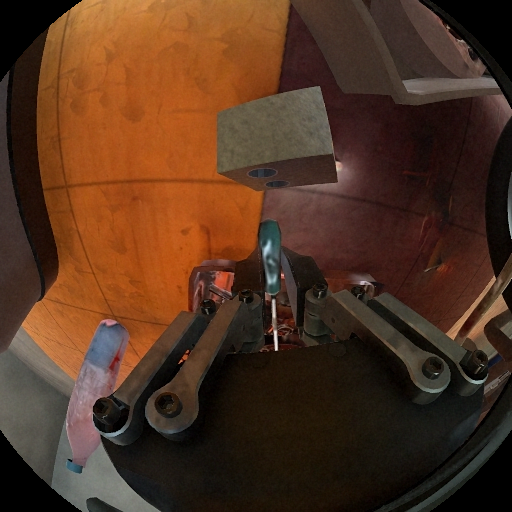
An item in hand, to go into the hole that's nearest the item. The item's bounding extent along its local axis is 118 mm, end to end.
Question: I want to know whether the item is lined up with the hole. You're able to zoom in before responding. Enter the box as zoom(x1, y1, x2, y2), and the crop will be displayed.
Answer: zoom(180, 150, 350, 320)
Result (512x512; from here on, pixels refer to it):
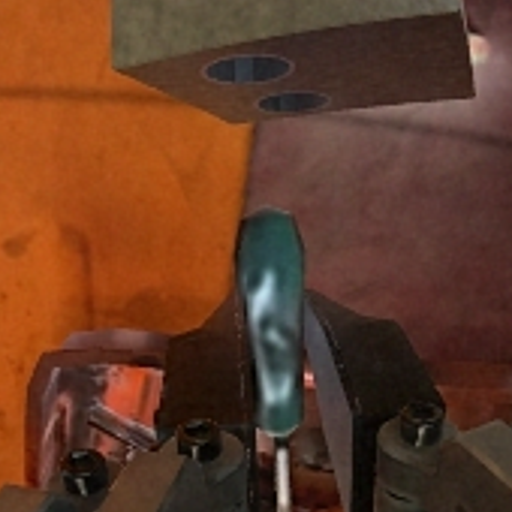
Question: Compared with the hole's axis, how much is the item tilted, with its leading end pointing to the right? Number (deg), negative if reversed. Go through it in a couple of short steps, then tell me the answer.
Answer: Leading end at (266, 204)
50 mm back along its center line: (280, 439)
If it were straight, that would be at (277, 446)
The difference has a component of 3.5 px to the right
At about 4.71 px/mm, that's 3.5 / 4.71 = 0.7 mm
Its tail end leans asin(0.7 / 50) = 1° that way, so its leading end points to the left
Final answer: -1
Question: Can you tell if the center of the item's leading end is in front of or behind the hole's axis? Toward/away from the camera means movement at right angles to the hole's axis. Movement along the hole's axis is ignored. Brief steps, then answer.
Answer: Leading end at (266, 204), hole at (247, 70)
Gap along the axis ≈ 27.5 mm
Pushed straight in, it lands at (258, 75)
Its miss has a component of 5.5 px away from the viewer
Scale that way ≈ 1.47 px/mm
Offset = 5.5 / 1.47 = 3.7 mm
Final answer: Behind
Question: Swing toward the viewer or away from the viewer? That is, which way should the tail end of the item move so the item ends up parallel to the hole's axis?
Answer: Toward
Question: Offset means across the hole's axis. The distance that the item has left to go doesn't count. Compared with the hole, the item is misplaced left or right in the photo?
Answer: Right
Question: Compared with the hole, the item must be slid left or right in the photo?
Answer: Left
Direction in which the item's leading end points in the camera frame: [-0.07, -0.99, -0.15]
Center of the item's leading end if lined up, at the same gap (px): (255, 202)
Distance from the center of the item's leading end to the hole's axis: 4.3 mm
